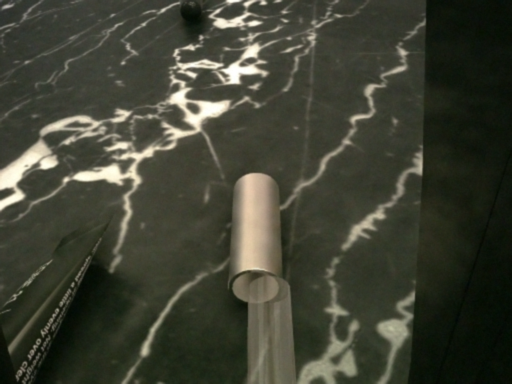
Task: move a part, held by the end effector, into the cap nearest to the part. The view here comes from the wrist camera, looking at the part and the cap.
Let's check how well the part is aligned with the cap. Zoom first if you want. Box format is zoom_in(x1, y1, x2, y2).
zoom_in(220, 234, 370, 384)
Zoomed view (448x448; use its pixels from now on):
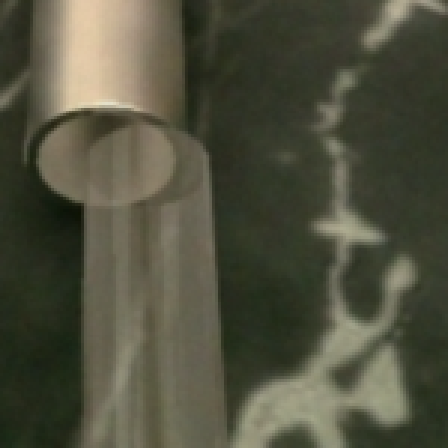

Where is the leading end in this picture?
(146, 166)

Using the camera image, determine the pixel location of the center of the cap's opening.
(106, 161)

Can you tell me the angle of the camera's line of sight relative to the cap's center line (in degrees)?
49 degrees

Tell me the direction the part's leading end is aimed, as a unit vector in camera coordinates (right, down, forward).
[0.00, -0.66, 0.76]

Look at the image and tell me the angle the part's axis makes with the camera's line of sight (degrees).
50 degrees

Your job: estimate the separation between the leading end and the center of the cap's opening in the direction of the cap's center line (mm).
3 mm

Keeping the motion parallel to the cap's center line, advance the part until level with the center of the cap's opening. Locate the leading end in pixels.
(146, 141)

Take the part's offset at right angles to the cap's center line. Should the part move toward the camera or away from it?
away

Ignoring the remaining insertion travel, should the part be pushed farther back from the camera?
Yes.
